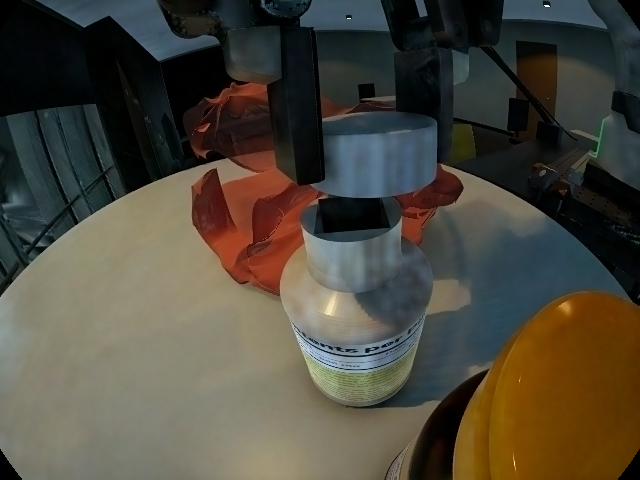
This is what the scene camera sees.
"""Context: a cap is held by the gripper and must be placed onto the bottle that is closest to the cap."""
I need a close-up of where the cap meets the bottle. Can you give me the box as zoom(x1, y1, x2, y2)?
zoom(300, 60, 530, 290)
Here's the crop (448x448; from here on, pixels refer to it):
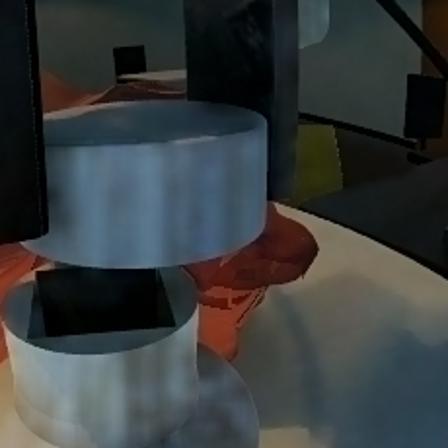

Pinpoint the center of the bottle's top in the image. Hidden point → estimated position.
(98, 295)

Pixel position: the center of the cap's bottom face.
(139, 214)

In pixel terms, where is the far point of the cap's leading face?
(132, 180)

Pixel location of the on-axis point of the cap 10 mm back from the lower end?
(134, 152)

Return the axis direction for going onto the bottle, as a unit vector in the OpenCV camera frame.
[0.14, 0.81, 0.58]

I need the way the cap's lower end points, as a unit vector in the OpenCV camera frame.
[0.14, 0.82, 0.56]

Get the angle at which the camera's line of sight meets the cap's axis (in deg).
70

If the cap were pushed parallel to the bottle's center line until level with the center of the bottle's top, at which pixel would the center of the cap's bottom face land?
(142, 271)

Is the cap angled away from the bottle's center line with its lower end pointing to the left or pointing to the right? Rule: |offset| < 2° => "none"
none

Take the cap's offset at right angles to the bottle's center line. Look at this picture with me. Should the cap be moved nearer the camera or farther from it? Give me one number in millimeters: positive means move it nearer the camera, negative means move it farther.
+7.0 mm

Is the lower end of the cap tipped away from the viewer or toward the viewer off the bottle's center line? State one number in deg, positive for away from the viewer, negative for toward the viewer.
-1
